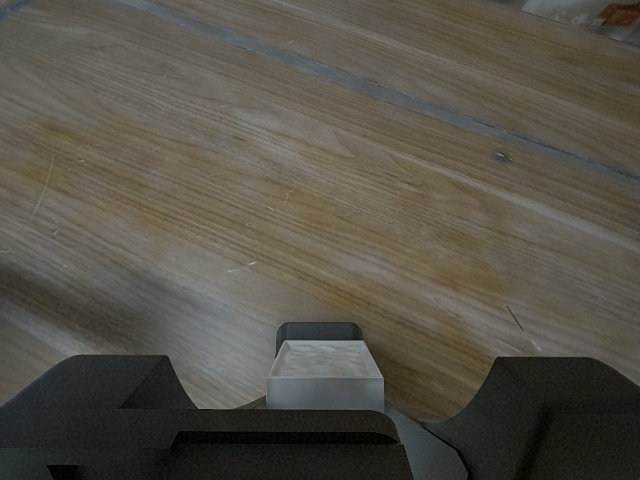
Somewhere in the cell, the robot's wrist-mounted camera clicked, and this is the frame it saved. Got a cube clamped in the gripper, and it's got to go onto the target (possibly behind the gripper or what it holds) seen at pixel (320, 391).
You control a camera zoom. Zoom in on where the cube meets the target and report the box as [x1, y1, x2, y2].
[160, 180, 460, 480]
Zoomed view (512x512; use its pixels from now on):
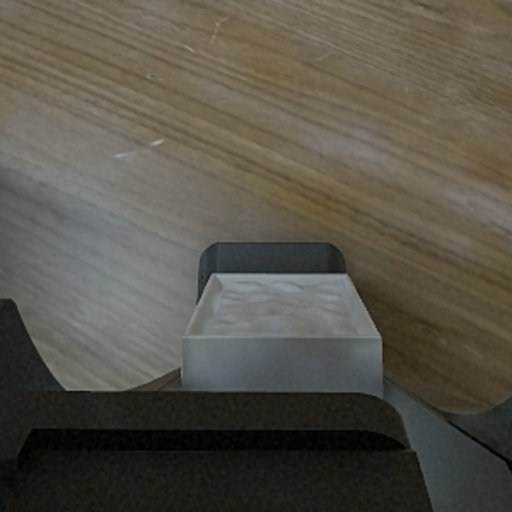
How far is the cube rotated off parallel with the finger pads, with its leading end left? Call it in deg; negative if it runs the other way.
0
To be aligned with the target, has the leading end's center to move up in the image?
No
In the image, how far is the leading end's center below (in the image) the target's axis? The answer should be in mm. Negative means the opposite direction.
-7.2
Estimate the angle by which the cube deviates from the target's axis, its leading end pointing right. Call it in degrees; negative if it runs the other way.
3
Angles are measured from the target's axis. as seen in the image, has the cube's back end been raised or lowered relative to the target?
it's been lowered.
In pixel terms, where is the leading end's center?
(279, 344)
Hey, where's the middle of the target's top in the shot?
(273, 361)
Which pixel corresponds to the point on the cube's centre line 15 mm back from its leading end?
(280, 366)
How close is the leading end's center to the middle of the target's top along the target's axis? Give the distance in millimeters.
Hard to tell from nearly end-on: about 3 to 24 mm. A side view would settle it.
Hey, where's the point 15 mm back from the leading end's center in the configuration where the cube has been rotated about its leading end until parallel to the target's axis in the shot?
(282, 352)
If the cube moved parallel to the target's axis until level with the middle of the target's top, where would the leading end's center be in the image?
(278, 340)
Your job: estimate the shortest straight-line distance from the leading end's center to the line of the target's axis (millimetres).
7.4
